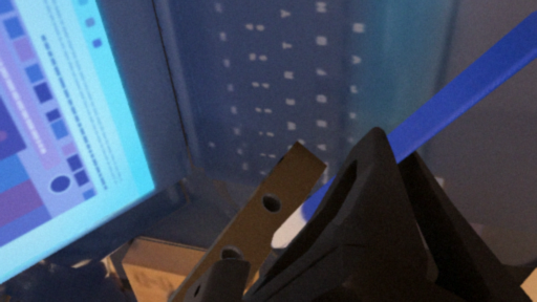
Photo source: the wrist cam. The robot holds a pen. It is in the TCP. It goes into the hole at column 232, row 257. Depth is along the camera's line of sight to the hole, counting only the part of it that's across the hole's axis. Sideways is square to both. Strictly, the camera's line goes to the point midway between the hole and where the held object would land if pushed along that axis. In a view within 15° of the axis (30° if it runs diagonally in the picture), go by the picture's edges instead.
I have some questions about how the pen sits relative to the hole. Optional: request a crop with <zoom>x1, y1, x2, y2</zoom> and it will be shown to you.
<zoom>170, 160, 310, 300</zoom>
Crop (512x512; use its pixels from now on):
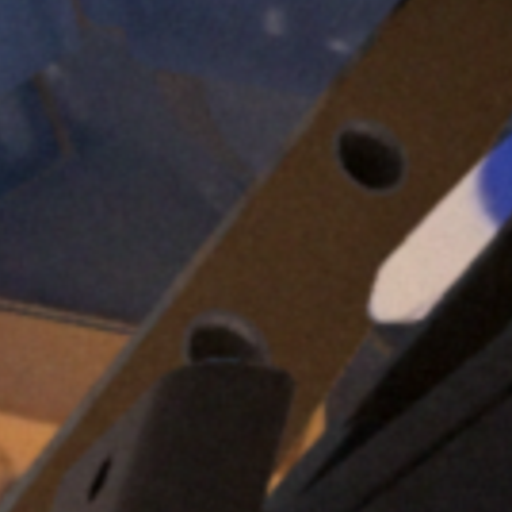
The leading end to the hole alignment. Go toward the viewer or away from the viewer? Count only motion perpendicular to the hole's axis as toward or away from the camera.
Toward
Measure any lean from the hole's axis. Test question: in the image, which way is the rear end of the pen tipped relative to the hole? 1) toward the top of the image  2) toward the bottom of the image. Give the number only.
2
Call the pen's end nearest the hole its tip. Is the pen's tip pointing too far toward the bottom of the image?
No
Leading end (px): [377, 312]
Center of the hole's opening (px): [226, 355]
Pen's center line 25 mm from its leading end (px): [476, 231]
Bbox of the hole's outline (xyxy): [189, 317, 263, 393]
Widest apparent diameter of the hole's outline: 83 px
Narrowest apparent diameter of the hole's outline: 69 px
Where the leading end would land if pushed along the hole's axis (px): [328, 356]
